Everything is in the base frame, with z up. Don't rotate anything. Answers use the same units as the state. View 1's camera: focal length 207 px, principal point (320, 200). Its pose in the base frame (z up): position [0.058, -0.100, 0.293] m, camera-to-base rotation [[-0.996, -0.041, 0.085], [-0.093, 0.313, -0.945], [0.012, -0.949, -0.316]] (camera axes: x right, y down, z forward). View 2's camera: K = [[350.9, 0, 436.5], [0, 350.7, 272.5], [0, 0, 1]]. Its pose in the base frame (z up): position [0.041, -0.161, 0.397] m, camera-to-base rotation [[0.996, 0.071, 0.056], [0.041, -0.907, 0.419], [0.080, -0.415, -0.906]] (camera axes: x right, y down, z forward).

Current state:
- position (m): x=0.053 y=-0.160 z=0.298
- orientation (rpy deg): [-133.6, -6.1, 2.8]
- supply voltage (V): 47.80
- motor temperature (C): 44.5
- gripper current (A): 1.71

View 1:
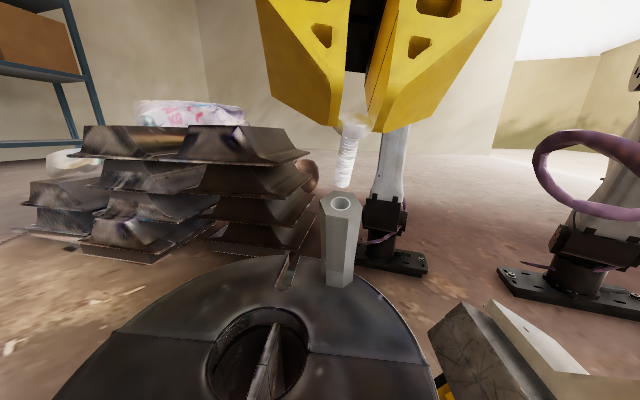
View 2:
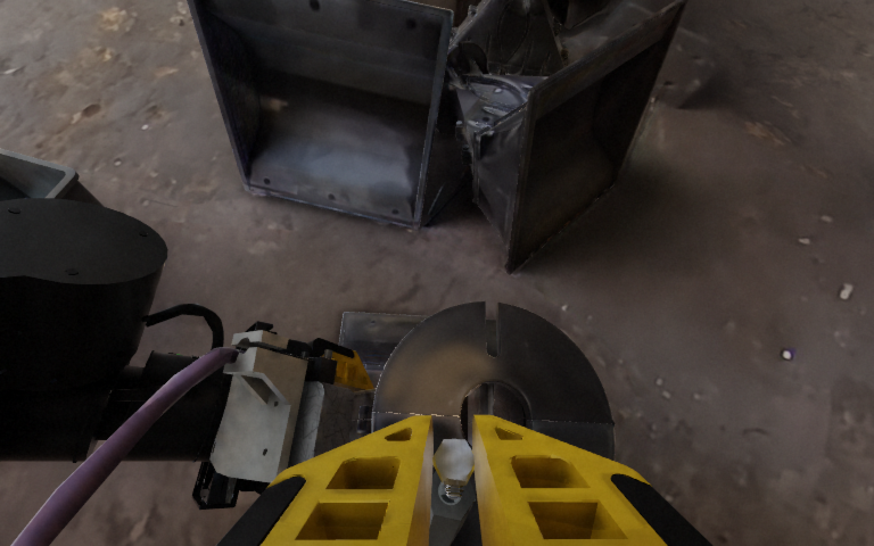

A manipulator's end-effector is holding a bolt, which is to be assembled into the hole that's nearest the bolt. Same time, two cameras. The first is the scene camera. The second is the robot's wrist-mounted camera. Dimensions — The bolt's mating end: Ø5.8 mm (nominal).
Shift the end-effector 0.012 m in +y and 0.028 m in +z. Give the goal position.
x=0.053 y=-0.148 z=0.326
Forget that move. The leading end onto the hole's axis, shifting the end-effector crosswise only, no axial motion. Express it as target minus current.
x=0.000 y=0.002 z=-0.001
